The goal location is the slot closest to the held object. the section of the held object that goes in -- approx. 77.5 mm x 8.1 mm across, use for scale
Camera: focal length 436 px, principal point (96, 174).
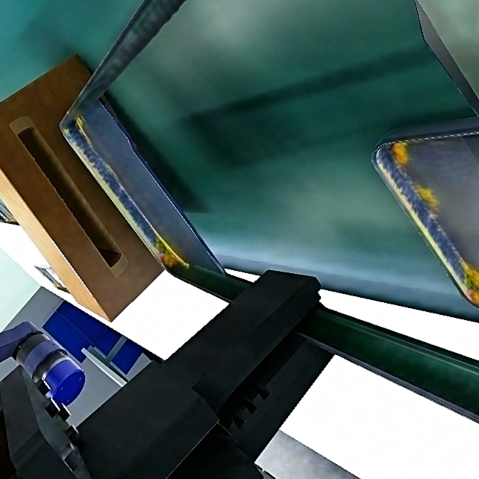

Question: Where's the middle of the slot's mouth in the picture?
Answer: (72, 198)
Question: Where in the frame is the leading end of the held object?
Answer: (119, 196)
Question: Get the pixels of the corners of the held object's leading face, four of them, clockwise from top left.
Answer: (63, 136), (77, 125), (174, 254), (160, 266)
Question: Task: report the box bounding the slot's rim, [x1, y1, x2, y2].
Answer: [17, 124, 123, 268]
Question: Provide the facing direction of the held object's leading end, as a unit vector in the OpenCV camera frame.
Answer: [-0.19, 0.05, 0.98]
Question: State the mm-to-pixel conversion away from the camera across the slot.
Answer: 2.0
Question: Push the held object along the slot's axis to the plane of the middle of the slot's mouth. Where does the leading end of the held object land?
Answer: (91, 196)
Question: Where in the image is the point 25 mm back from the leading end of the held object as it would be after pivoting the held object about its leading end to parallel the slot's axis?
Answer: (151, 196)
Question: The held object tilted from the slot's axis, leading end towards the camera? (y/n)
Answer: no
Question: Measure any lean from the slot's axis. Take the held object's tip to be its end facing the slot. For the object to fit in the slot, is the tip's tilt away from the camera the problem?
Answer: Yes
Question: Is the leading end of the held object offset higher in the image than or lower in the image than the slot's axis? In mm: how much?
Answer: 0.7 mm higher
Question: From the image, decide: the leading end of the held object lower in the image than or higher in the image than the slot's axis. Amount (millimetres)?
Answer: 0.7 mm higher
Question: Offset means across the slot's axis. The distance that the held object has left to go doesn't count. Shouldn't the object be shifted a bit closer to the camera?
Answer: Yes
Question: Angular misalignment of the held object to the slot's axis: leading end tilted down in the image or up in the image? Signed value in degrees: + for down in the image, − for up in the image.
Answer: 0
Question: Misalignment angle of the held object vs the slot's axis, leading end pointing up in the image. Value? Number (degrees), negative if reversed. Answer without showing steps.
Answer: 0
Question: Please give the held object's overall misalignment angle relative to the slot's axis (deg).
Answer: 13
